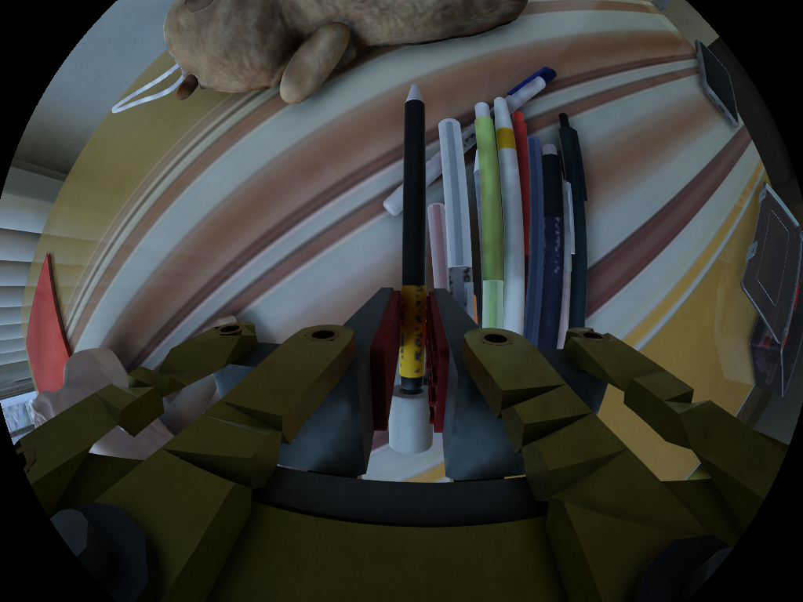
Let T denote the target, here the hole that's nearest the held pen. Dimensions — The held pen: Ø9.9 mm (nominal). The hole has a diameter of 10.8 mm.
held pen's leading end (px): x=411, y=387
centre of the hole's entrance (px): x=411, y=390
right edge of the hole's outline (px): x=423, y=390
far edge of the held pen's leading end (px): x=411, y=383
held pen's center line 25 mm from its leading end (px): x=412, y=325
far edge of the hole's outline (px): x=411, y=386
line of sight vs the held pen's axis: 71°
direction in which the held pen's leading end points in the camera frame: [-0.01, 1.00, 0.04]
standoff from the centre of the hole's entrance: 5 mm
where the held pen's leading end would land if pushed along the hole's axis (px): x=411, y=397
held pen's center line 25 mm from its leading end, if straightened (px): x=411, y=325
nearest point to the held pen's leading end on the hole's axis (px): x=411, y=380
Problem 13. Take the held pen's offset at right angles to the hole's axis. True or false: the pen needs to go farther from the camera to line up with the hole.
True
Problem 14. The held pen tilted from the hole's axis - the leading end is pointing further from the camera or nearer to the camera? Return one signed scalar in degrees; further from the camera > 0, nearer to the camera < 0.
1
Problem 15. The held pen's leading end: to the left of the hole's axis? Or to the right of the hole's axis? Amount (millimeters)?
0 mm
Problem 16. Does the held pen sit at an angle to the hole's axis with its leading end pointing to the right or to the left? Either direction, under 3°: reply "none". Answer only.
none
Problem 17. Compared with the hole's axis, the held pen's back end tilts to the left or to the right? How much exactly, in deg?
1° right
